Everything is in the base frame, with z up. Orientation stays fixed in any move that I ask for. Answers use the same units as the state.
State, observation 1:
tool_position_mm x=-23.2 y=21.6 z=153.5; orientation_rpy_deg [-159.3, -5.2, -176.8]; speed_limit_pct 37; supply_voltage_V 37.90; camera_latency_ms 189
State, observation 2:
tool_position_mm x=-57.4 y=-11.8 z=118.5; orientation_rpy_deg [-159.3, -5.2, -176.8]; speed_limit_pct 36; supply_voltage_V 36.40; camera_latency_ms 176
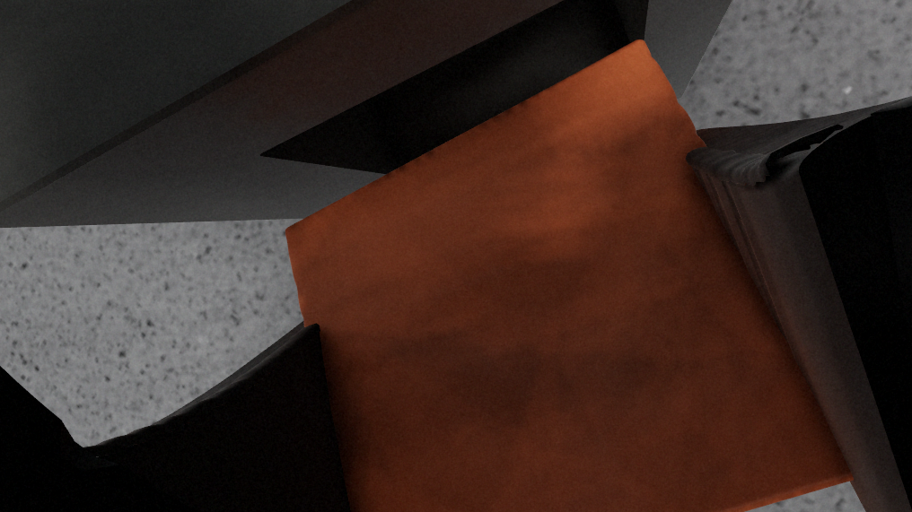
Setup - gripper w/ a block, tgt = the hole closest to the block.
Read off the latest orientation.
[-159.3, -5.2, -176.8]

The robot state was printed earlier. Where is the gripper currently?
x=-57.4 y=-11.8 z=118.5

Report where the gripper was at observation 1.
x=-23.2 y=21.6 z=153.5
